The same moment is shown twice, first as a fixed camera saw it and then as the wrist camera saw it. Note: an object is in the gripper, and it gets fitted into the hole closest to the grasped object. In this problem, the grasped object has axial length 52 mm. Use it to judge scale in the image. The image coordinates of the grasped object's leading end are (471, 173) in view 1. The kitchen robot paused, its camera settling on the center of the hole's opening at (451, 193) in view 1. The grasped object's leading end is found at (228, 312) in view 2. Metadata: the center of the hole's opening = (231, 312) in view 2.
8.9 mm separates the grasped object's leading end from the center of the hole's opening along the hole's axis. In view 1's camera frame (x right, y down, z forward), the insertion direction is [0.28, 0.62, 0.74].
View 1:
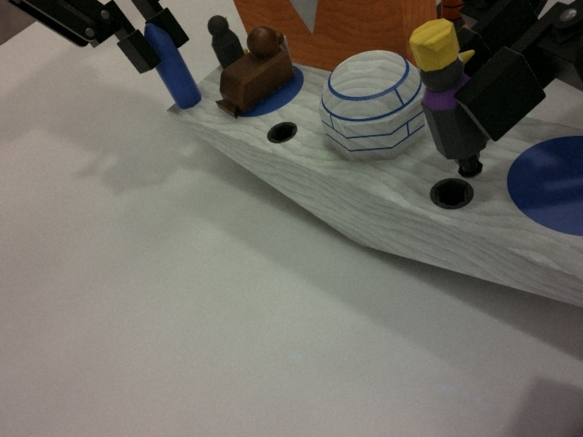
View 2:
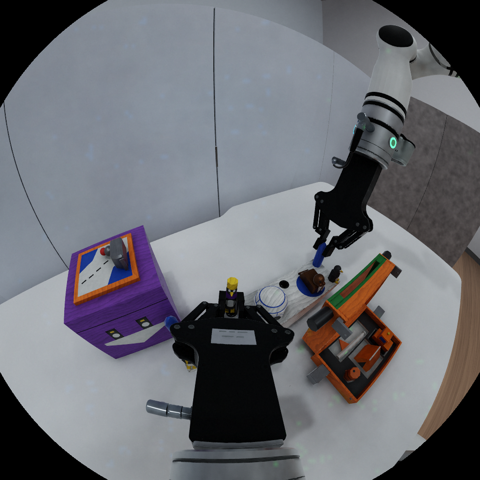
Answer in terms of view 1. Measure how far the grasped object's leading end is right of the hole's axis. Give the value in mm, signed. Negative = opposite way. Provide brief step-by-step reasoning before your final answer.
Leading end at (471, 173), hole at (451, 193)
Gap along the axis ≈ 8.9 mm
Pushed straight in, it lands at (471, 191)
Its miss has a component of 20.0 px right
Scale that way ≈ 3.19 px/mm
Offset = 20.0 / 3.19 = 6.3 mm
Final answer: +6.3
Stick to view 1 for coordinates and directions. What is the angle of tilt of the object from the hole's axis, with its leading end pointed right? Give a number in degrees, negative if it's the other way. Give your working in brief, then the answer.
Leading end at (471, 173)
50 mm back along its center line: (431, 36)
If it were straight, that would be at (475, 27)
The difference has a component of 43.7 px left
At about 4.43 px/mm, that's 43.7 / 4.43 = 9.9 mm
Its tail end leans asin(9.9 / 50) = 11° that way, so its leading end points right
Final answer: +11
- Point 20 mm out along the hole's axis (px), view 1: (450, 150)
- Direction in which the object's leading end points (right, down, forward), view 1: [0.46, 0.61, 0.65]
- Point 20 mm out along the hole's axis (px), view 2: (231, 303)
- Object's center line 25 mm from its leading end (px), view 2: (230, 298)
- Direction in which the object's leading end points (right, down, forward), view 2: [-0.11, 0.85, 0.51]
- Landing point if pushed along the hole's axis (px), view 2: (229, 316)
